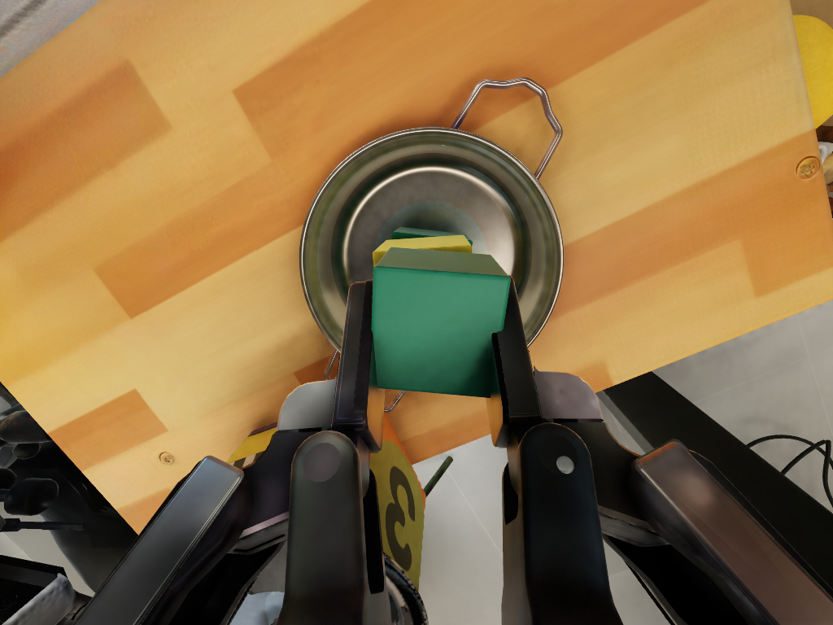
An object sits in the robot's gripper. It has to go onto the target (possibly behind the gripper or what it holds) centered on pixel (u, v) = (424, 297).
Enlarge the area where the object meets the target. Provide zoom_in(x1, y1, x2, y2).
zoom_in(320, 190, 560, 430)
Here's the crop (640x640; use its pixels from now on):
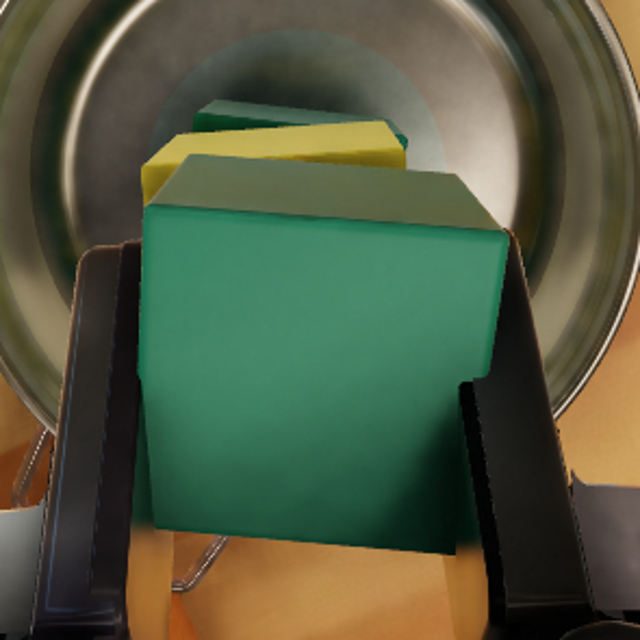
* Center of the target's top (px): (280, 286)
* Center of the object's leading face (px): (310, 293)
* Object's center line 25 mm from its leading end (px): (310, 372)
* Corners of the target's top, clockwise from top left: (137, 164), (408, 146), (415, 401), (164, 413)
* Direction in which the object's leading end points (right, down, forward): [0.05, -0.31, 0.95]
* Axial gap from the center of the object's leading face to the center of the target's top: 1 mm
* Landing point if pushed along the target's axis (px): (310, 290)
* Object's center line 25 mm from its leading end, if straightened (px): (311, 369)
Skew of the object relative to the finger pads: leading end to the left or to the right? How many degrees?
Right, 2°
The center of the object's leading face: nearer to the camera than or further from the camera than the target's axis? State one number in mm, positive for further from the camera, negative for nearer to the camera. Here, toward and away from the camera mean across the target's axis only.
0
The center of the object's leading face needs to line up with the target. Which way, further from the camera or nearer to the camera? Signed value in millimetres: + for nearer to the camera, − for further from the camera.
0
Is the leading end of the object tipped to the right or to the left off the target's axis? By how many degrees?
0°
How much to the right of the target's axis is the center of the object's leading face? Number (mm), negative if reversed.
3
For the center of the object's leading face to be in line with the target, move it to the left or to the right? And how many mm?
Left, 3 mm
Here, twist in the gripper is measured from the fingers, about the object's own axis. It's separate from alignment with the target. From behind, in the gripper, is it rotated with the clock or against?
with
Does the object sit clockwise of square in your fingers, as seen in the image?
Yes
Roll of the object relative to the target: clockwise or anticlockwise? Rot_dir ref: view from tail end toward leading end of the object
Clockwise
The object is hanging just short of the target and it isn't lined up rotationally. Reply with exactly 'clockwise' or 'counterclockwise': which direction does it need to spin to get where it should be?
counterclockwise
